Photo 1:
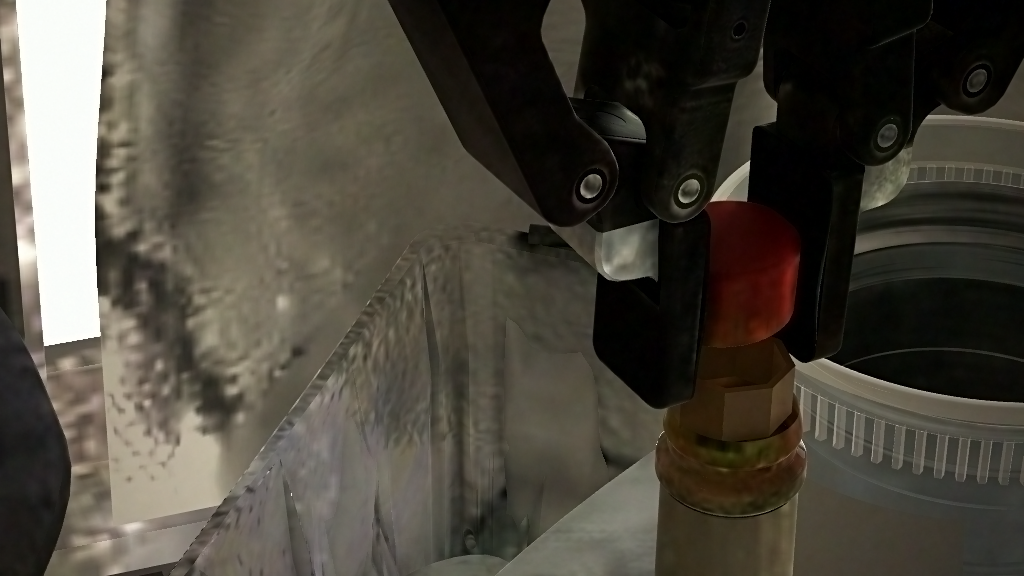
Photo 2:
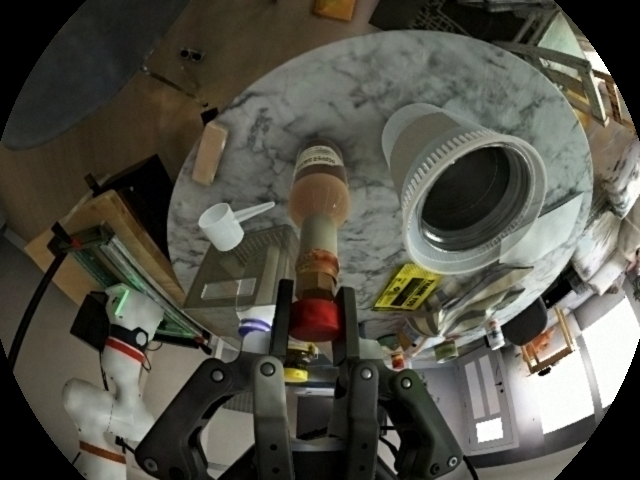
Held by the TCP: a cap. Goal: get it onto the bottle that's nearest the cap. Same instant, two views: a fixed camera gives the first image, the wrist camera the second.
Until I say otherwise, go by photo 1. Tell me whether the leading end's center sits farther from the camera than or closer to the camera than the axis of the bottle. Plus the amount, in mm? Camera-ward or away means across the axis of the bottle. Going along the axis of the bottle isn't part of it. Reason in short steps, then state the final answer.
Photo 1: leading end at (722,305), bottle at (732,358)
Photo 2: leading end at (313,310), bottle at (314,297)
Let g be the gap along the axis, d the offset away from photo 1's camera, and s the offset to the right in photo 1
s ≈ -2.3 mm
In photo 1 it looks 8.7 mm out along the axis: 0.84 g + 0.54 d = 8.7
In photo 2 it looks 6.7 mm out along the axis: 0.86 g - 0.35 d + 0.38 s = 6.7
Solving: g = 9.4 mm, d = 1.5 mm
So: farther, 1.5 mm
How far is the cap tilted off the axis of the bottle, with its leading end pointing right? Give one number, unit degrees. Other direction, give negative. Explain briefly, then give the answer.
Leading end at (722,305)
10 mm back along its center line: (724,254)
If it were straight, that would be at (725,254)
The difference has a component of 0.7 px left
At about 6.06 px/mm, that's 0.7 / 6.06 = 0.1 mm
Its back end leans asin(0.1 / 10) = 1° that way, so its leading end points right
So: 1
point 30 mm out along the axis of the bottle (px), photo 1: (742,204)
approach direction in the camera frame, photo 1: [-0.02, 0.85, 0.53]
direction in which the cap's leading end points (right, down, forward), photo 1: [-0.01, 0.85, 0.53]
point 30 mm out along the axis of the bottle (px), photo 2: (313,351)
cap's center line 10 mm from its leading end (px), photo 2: (312,328)
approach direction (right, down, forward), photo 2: [0.02, -0.70, 0.71]
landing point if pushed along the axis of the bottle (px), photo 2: (314,294)
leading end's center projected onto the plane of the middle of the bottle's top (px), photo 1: (718,353)
